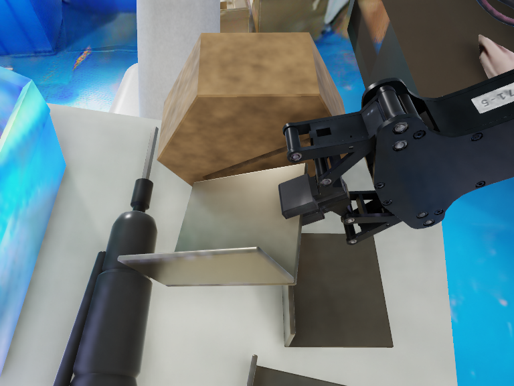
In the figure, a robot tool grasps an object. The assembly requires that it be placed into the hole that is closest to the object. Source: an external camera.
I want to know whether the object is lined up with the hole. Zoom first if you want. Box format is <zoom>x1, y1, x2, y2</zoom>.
<zoom>130, 70, 380, 320</zoom>
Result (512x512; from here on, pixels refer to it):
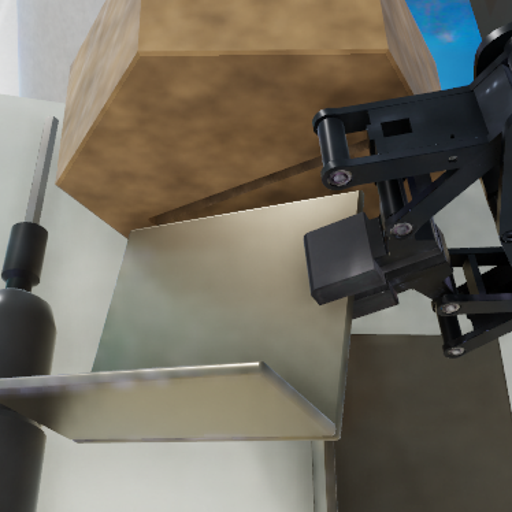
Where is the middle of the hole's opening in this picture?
(259, 182)
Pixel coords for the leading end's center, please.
(238, 212)
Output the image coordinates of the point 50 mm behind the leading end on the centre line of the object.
(208, 368)
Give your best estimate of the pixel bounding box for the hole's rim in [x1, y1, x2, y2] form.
[146, 133, 387, 225]
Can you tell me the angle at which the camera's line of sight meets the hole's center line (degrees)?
53.2°
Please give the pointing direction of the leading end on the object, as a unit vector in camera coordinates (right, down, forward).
[0.15, -0.85, 0.50]
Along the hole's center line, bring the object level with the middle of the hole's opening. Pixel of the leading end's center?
(238, 183)
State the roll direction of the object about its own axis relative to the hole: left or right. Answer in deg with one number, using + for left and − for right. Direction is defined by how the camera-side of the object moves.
-0.9
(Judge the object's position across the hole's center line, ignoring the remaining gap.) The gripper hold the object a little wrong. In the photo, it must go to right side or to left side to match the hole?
Right side
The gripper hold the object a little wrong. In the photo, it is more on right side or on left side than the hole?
Left side
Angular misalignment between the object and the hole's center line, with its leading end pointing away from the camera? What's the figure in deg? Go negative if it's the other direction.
-1.1
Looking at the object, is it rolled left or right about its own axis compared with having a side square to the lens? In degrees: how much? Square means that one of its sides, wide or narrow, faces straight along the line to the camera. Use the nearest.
Left, 35.5°
